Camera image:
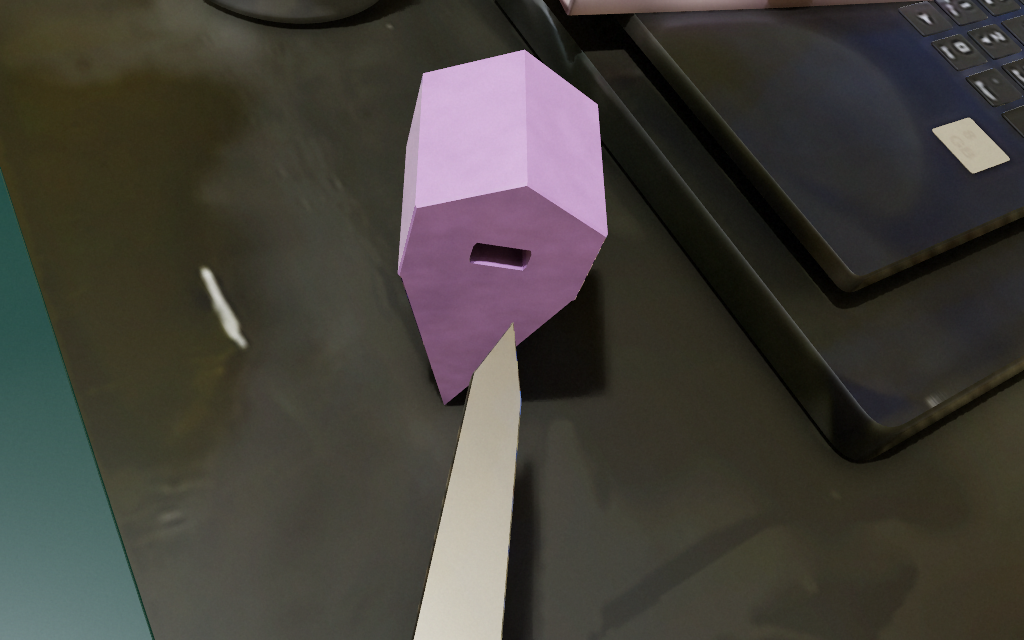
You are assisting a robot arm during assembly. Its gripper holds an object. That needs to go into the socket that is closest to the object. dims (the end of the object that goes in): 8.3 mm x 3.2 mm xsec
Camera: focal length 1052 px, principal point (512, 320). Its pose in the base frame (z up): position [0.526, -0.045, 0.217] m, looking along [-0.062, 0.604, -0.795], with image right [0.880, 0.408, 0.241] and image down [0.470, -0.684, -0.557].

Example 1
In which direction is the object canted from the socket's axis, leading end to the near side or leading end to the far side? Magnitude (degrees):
far side, 1 degree
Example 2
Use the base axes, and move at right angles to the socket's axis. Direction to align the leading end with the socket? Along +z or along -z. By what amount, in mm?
-z, 4 mm
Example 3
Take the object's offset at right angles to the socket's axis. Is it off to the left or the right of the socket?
right
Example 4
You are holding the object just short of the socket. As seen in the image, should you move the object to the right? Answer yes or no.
No
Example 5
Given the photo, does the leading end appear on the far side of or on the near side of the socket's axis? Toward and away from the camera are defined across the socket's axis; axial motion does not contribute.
near side
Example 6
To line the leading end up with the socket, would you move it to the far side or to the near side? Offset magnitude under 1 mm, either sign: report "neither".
far side
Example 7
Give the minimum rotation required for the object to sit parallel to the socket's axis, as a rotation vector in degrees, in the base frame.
[-2, -1, 12]
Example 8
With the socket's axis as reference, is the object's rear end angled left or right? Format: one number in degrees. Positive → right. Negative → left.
-12
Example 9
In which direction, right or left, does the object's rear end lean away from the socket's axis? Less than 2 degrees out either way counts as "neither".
left
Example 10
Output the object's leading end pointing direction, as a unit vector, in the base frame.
[-0.24, 0.97, 0.04]
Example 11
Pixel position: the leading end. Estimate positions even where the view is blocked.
(511, 325)
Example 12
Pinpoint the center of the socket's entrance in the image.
(500, 256)
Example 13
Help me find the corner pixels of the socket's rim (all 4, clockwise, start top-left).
(474, 242), (533, 251), (524, 270), (467, 262)
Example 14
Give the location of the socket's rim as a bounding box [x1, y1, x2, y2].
[467, 242, 533, 270]
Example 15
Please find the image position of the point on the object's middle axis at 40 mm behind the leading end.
(463, 522)
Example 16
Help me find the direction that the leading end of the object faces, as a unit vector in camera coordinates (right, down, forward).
[0.20, -0.80, 0.57]
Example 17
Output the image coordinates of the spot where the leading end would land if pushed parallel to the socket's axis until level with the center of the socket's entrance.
(510, 246)
